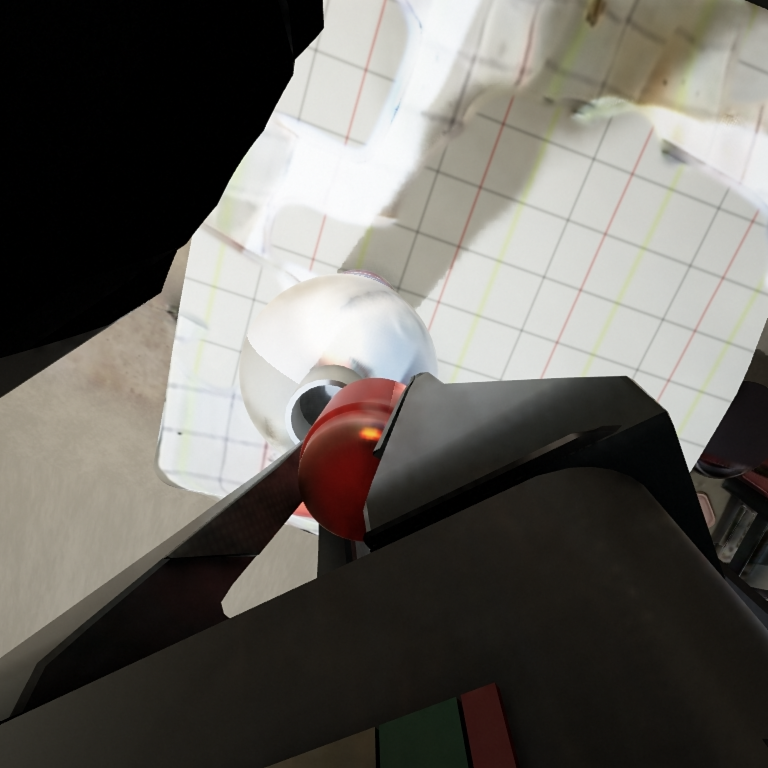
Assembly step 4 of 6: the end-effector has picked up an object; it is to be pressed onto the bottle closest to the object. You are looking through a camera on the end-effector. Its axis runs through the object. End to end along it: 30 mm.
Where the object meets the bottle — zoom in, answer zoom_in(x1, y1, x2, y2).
zoom_in(220, 270, 550, 600)
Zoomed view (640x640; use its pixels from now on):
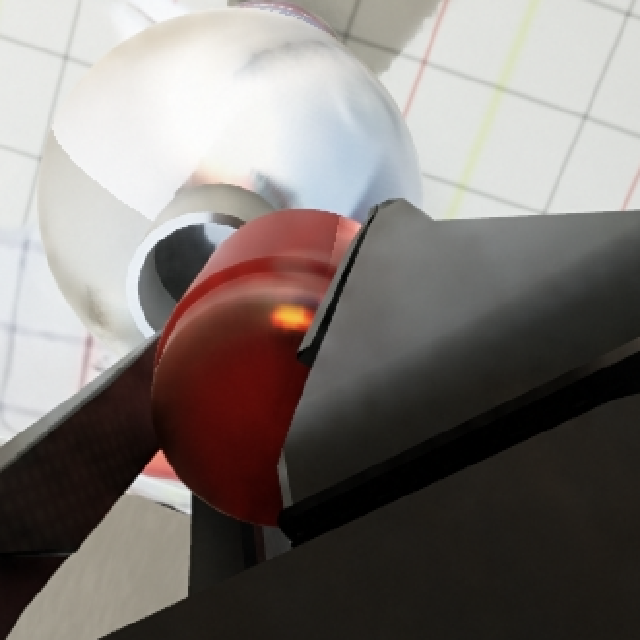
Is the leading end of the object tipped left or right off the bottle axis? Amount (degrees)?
right, 6°
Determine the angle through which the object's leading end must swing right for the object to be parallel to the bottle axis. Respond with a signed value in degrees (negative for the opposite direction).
-6
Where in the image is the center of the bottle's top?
(208,290)
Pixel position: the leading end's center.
(306,310)
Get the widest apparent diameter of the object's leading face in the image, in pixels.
216 px
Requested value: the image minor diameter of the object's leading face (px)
200 px
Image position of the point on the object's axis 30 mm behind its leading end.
(275,422)
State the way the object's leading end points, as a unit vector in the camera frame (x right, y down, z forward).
[0.09, -0.26, 0.96]
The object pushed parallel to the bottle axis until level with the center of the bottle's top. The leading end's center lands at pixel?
(306,293)
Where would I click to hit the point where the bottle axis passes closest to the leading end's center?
(203,308)
